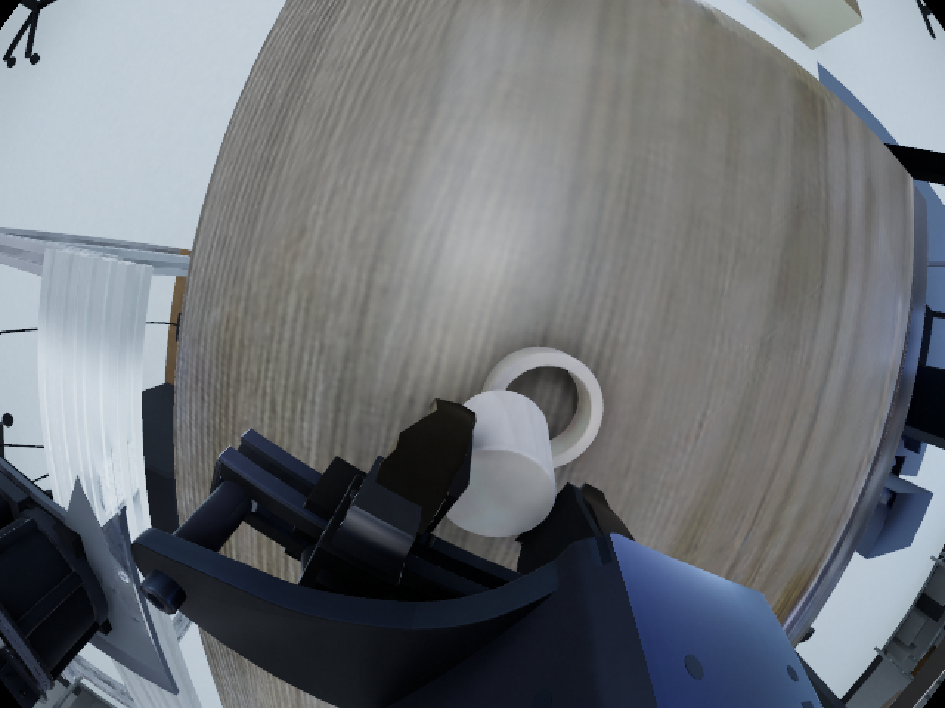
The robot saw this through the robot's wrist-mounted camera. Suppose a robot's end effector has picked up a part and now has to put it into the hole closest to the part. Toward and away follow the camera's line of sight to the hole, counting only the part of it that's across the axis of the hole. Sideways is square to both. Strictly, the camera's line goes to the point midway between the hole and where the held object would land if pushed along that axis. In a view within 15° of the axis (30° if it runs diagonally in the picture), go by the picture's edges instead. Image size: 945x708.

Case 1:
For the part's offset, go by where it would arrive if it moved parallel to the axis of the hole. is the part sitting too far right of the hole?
no

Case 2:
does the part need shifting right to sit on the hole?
yes

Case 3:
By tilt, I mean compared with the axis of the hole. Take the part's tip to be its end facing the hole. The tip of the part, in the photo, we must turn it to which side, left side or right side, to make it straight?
left

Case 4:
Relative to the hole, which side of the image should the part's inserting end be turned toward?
Left

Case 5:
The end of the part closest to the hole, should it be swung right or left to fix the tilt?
It should be swung left.

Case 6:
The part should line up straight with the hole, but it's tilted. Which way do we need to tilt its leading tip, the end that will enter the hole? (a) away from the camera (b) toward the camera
a
